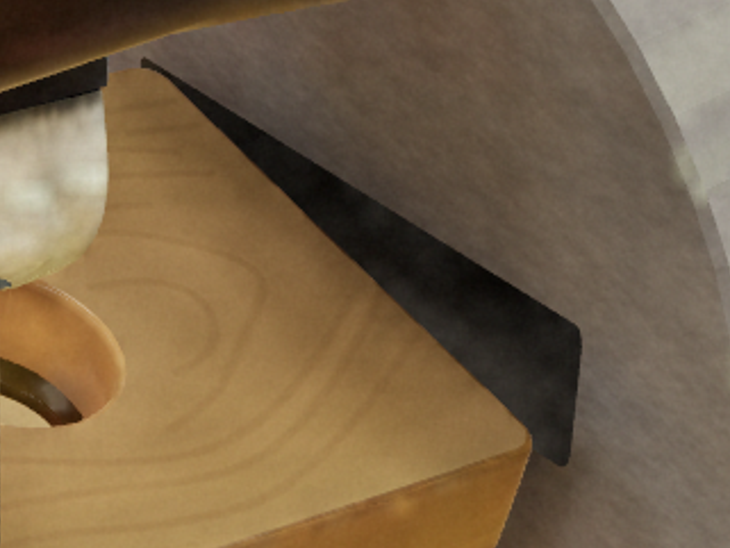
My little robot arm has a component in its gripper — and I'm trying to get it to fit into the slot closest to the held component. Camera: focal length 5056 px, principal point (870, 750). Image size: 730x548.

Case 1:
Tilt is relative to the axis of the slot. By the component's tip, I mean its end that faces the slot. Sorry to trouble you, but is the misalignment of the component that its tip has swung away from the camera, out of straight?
Yes
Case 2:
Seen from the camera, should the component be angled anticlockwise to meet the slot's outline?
Yes
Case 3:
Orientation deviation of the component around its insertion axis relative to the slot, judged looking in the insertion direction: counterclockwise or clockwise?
clockwise
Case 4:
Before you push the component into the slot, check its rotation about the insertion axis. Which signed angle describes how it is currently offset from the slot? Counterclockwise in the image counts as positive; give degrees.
-11°
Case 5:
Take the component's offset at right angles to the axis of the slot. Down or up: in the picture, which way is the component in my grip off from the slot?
down
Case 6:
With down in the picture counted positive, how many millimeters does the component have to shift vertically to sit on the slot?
-1 mm
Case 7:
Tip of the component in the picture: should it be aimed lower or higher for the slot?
higher
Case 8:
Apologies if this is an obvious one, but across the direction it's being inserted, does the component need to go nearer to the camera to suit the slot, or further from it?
further
